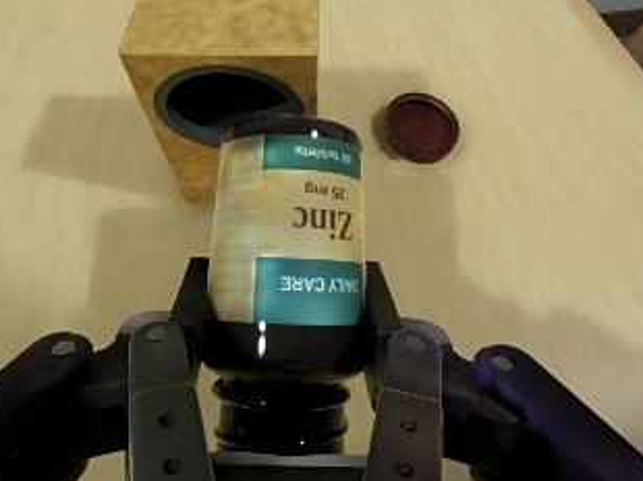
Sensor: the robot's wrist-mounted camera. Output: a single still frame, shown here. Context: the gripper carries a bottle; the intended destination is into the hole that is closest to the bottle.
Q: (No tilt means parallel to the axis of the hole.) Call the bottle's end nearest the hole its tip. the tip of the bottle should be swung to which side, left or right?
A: right
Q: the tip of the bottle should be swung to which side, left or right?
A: right
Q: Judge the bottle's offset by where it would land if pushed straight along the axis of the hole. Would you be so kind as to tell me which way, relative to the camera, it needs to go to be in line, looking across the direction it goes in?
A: Away from the camera
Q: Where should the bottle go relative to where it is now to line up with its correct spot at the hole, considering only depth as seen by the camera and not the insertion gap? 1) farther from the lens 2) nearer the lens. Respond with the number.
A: 1
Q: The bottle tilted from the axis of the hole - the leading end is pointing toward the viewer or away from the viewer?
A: Toward
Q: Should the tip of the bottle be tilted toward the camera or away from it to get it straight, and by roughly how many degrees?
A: Away from the camera, 15°
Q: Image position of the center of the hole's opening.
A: (229, 112)
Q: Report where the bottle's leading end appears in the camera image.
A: (292, 133)
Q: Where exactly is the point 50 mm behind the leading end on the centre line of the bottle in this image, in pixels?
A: (286, 299)
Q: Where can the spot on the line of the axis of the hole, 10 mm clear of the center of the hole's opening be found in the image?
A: (226, 135)
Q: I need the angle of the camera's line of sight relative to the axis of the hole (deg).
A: 57°
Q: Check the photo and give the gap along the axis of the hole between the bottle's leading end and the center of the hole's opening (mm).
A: 14.5 mm
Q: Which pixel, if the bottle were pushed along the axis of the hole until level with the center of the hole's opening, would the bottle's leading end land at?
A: (294, 98)
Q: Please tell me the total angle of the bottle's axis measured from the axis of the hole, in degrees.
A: 16°
